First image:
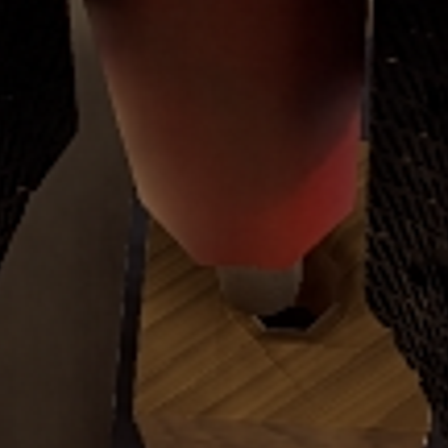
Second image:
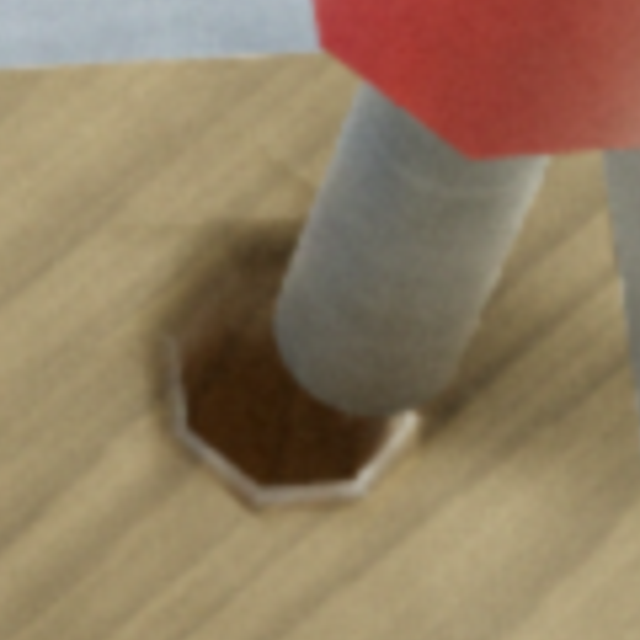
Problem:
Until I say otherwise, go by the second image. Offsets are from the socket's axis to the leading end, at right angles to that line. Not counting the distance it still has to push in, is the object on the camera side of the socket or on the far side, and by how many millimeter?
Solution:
On the far side, 1.9 mm.

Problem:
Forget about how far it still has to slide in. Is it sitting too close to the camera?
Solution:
No

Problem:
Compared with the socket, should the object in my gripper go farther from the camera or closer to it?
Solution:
It should go closer to the camera.

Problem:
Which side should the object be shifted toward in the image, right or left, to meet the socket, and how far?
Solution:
Left, 2.3 mm
